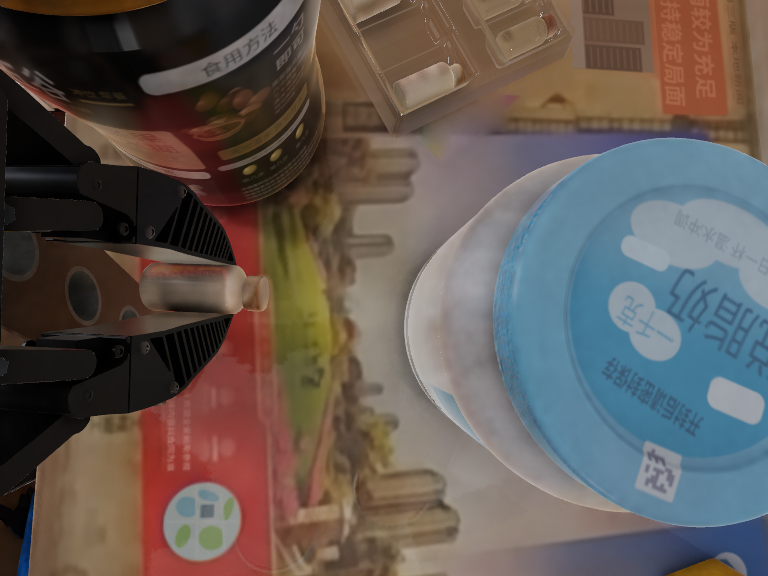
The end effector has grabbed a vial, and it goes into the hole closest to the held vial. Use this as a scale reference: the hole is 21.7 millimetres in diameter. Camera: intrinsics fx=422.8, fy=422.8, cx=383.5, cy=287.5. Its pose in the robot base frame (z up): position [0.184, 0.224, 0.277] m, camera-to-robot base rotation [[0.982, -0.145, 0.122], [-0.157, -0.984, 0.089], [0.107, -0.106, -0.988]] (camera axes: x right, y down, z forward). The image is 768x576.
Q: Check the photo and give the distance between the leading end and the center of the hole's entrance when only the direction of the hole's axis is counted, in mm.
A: 29.4

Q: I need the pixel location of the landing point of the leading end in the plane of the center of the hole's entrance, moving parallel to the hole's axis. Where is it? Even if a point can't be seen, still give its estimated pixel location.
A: (79, 296)

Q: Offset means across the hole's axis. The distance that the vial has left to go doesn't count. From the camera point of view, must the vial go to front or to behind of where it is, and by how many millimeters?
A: To behind, 3.9 mm

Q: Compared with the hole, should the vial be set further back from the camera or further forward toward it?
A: Further back

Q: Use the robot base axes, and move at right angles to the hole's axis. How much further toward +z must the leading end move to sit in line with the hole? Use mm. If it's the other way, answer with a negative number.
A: -3.9

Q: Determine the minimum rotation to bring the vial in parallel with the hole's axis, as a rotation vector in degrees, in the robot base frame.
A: [0, 10, 12]

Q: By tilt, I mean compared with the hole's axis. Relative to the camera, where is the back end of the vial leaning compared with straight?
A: Toward the camera

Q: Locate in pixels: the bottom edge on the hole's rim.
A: (89, 320)

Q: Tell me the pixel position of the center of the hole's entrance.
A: (84, 295)

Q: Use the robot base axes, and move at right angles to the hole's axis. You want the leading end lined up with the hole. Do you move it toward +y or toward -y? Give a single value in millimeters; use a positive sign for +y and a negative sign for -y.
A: +0.6

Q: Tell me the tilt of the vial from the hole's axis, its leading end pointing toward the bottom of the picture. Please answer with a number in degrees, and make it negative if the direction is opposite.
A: -10

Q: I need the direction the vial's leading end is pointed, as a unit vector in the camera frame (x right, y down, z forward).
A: [-1.00, -0.04, 0.07]

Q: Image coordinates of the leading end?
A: (152, 286)

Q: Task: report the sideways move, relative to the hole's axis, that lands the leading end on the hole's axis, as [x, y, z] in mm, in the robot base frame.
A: [0.0, 0.6, -3.9]

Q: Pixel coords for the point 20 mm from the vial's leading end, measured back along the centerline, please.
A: (197, 288)

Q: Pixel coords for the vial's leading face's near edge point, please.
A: (136, 287)
